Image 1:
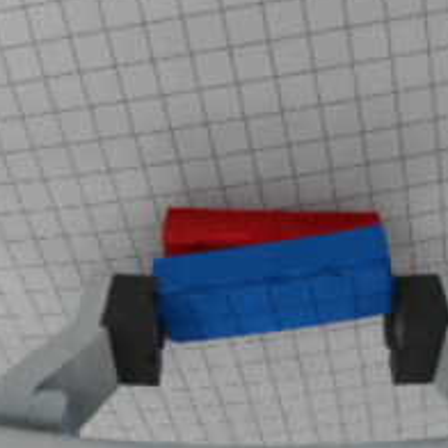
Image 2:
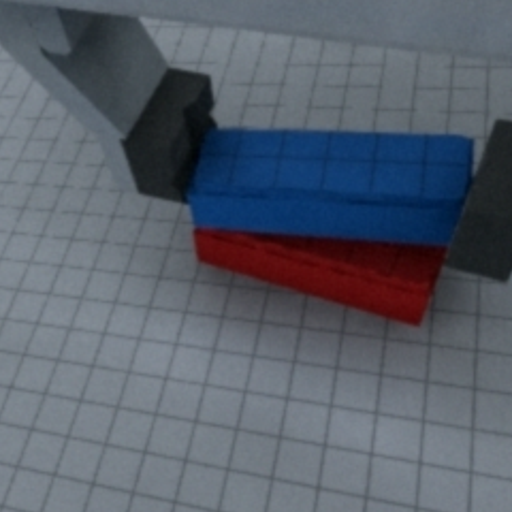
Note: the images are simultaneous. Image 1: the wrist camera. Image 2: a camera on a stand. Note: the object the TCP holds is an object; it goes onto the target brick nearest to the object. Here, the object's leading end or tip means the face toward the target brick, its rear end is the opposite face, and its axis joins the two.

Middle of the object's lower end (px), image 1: (273, 270)
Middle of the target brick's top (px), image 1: (272, 269)
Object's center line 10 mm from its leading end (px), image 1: (274, 304)
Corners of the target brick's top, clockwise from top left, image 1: (164, 240), (381, 244), (374, 294), (167, 290)
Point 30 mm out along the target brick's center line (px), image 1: (275, 370)
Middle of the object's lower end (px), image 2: (323, 202)
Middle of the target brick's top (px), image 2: (317, 226)
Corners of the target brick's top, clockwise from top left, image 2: (224, 175), (450, 229), (428, 288), (195, 224)
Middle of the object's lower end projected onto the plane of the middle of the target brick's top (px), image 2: (321, 216)
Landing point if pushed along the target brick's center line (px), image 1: (272, 259)
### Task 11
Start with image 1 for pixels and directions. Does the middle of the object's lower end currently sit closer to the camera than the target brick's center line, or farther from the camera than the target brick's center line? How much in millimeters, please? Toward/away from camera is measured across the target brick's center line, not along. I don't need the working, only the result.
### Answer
Closer, 2.8 mm
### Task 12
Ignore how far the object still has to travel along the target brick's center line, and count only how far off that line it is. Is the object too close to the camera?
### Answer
Yes.
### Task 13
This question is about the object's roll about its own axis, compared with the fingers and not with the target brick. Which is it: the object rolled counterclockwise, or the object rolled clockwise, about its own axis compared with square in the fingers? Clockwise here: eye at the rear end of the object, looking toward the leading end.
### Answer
Counterclockwise
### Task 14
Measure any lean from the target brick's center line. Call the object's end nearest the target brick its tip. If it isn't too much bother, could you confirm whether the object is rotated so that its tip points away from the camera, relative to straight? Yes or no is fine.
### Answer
No
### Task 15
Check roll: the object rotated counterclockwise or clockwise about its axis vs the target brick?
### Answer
Counterclockwise
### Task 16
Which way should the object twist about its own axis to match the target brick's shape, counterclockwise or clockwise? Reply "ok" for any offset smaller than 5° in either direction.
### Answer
Clockwise
